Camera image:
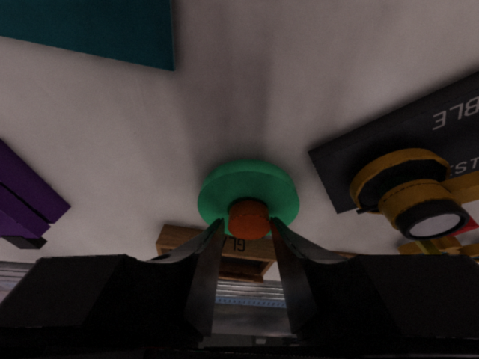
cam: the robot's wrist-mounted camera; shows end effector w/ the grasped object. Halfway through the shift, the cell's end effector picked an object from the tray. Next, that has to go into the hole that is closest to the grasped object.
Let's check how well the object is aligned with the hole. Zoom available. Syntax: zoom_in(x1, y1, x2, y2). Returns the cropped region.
zoom_in(190, 150, 290, 250)
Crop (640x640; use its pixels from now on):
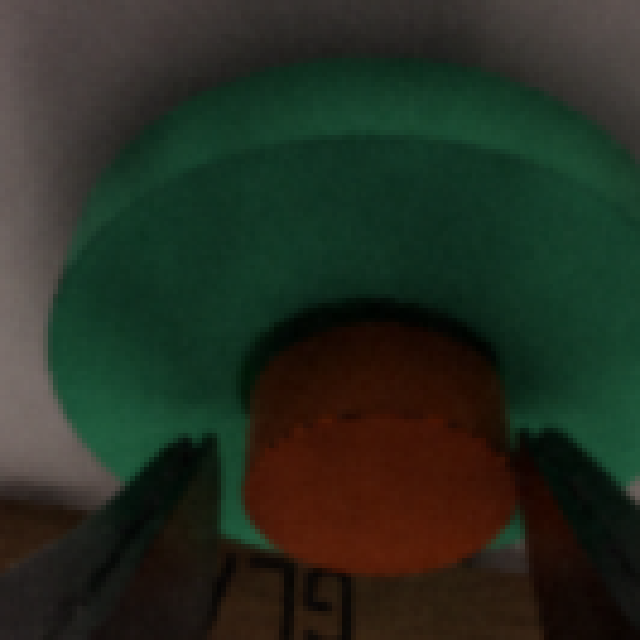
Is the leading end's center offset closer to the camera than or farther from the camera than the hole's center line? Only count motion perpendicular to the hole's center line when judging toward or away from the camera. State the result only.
farther
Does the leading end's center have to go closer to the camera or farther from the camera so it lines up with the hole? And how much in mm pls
closer, 3.2 mm
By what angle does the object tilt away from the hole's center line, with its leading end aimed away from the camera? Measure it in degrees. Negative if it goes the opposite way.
+1
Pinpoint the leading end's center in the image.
(377, 410)
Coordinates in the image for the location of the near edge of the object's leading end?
(377, 322)
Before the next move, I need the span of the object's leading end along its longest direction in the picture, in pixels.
256 px
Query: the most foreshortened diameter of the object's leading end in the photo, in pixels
164 px
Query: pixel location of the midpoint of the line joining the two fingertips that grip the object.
(376, 410)
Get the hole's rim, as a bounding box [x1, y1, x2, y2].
[237, 300, 505, 470]
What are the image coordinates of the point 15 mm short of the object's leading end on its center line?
(379, 501)
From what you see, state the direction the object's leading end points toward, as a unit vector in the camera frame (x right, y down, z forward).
[0.02, -0.64, 0.77]
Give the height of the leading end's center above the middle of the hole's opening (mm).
0.7 mm
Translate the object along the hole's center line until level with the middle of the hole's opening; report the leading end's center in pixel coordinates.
(377, 406)
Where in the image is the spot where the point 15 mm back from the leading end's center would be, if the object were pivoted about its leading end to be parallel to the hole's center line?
(378, 503)
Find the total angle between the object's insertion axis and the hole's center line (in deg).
1°
